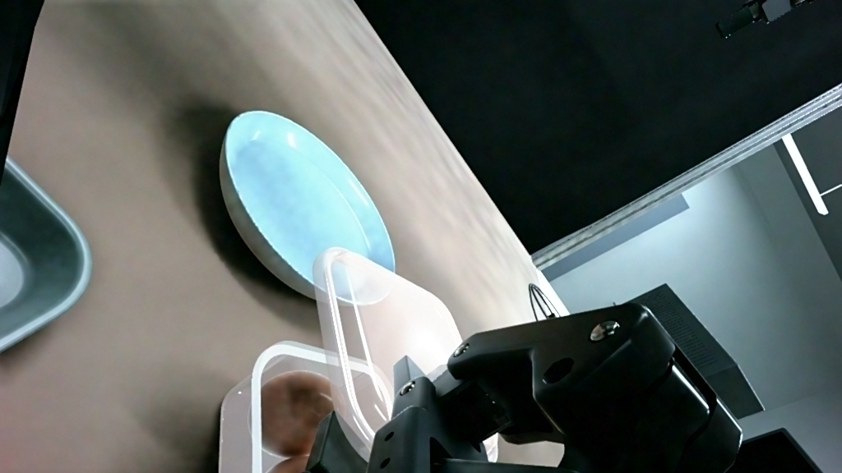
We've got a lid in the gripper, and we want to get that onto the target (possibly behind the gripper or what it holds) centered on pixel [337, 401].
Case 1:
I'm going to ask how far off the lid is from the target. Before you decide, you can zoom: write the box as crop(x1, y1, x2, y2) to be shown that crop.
crop(240, 93, 620, 473)
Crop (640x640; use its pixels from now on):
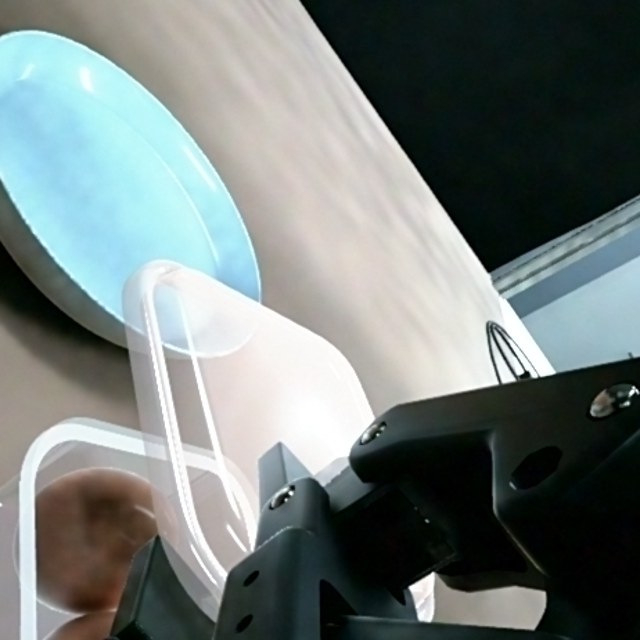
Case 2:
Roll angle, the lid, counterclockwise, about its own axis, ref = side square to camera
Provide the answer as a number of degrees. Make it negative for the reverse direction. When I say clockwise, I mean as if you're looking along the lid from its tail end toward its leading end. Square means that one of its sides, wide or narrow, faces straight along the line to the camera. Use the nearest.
-30
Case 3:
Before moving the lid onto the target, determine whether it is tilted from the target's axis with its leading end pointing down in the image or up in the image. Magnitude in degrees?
down, 6 deg
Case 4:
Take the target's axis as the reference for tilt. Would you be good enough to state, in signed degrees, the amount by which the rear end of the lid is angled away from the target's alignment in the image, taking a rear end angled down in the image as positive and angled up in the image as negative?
-6°
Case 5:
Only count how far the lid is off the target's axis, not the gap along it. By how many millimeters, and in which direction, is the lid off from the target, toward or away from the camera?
6.6 mm away from the camera
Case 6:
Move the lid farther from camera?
No
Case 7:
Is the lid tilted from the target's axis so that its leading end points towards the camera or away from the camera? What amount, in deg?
0 deg
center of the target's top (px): [163, 518]
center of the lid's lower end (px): [278, 447]
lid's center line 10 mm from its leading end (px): [305, 428]
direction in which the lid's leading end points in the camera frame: [-0.75, 0.59, 0.29]
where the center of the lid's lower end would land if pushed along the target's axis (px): [173, 502]
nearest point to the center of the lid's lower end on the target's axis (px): [272, 462]
